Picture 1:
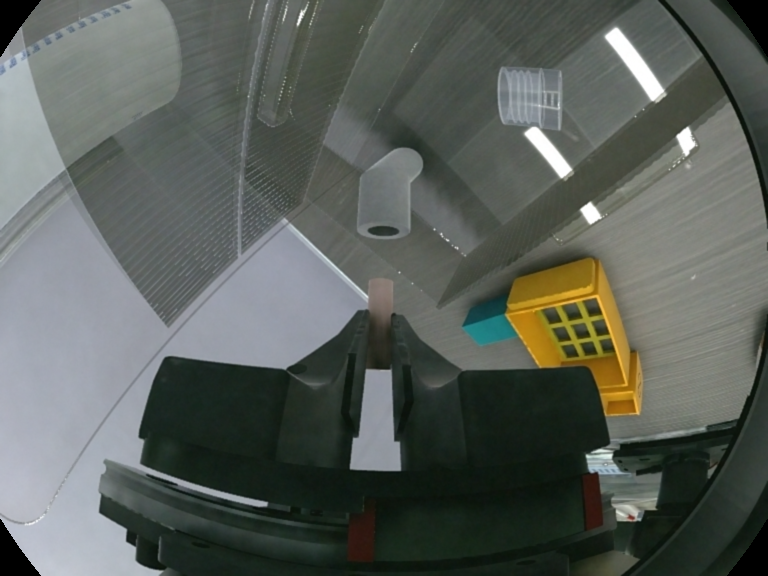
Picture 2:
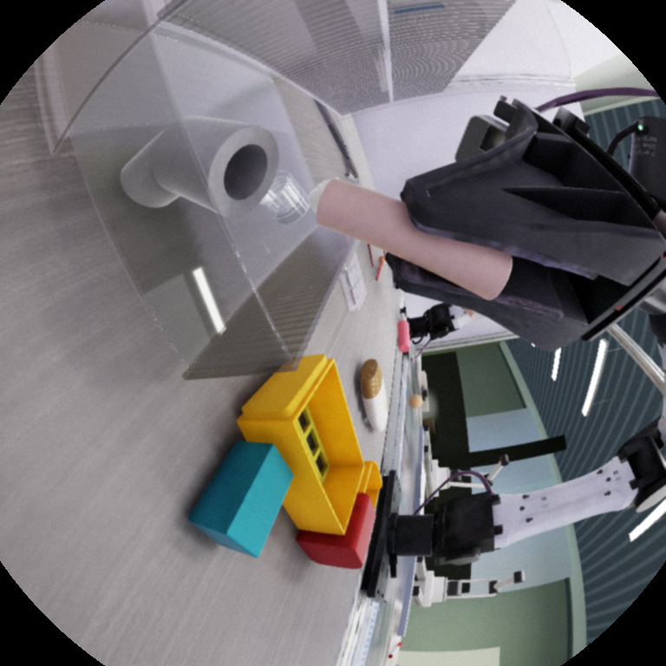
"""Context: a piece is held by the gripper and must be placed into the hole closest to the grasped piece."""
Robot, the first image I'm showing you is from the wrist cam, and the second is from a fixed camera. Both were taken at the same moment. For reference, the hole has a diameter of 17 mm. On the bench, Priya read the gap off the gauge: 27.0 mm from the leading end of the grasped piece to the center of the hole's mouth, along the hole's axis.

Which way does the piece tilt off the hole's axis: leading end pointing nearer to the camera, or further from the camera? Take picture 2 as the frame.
Nearer
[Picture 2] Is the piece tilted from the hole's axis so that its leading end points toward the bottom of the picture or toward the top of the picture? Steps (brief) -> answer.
Leading end at (327, 201)
30 mm back along its center line: (447, 250)
If it were straight, that would be at (443, 261)
The difference has a component of 11.8 px toward the top of the picture
At about 4.39 px/mm, that's 11.8 / 4.39 = 2.7 mm
Its tail end leans asin(2.7 / 30) = 5° that way, so its leading end points toward the bottom of the picture
Answer: Down
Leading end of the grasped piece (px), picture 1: (381, 281)
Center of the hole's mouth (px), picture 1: (383, 231)
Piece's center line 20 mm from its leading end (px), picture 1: (379, 320)
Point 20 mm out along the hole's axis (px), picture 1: (382, 268)
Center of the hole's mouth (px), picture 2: (246, 172)
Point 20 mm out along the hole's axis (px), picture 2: (303, 193)
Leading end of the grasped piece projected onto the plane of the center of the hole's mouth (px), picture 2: (247, 170)
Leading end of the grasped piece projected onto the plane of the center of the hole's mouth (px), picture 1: (382, 231)
